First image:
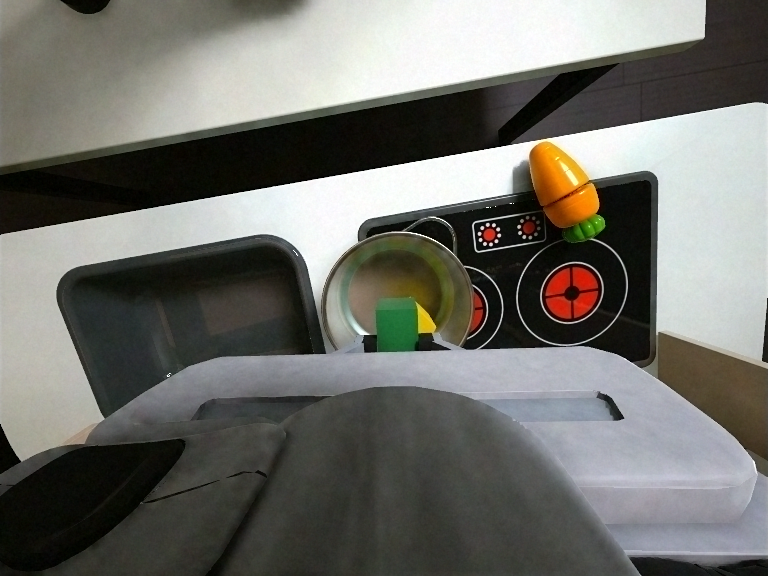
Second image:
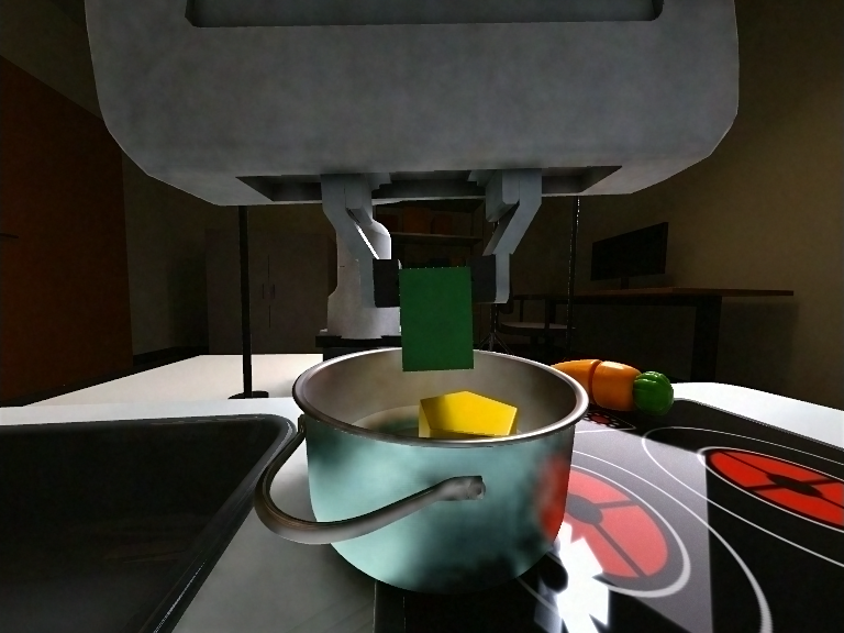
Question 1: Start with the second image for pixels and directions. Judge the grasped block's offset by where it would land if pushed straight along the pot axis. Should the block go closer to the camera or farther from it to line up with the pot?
Farther
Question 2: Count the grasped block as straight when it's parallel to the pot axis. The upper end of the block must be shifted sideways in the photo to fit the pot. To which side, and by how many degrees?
Right, 3°
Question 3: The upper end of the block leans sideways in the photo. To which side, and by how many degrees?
Left, 3°
